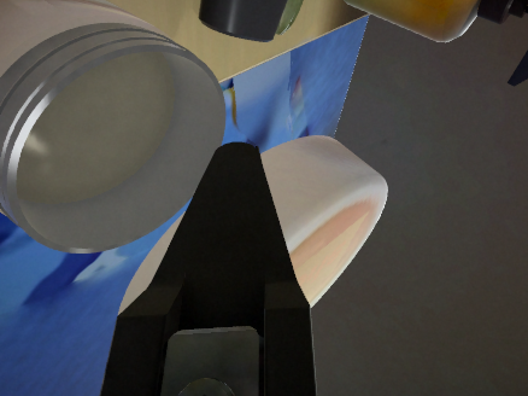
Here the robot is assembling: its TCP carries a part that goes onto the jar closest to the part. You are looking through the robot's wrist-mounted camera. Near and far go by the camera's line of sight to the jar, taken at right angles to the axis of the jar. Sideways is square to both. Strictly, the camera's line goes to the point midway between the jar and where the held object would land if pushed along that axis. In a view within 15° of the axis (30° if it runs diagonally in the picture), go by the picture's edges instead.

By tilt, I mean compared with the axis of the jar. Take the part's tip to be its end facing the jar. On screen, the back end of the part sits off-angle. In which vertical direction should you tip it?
Up
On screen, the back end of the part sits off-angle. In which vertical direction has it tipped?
Down
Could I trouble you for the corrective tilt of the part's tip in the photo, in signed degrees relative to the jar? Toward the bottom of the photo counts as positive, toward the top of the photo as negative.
+7.9°
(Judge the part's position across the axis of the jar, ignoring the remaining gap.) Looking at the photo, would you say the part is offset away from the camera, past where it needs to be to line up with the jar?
Yes
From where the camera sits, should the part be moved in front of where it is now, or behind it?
in front
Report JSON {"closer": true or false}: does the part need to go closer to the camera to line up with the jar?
{"closer": true}
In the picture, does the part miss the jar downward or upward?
It misses downward in the picture.
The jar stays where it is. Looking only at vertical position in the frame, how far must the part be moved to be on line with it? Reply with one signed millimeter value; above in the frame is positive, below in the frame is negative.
+0.8 mm
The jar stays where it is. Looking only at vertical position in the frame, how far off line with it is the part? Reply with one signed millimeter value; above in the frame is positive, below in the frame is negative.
-0.8 mm
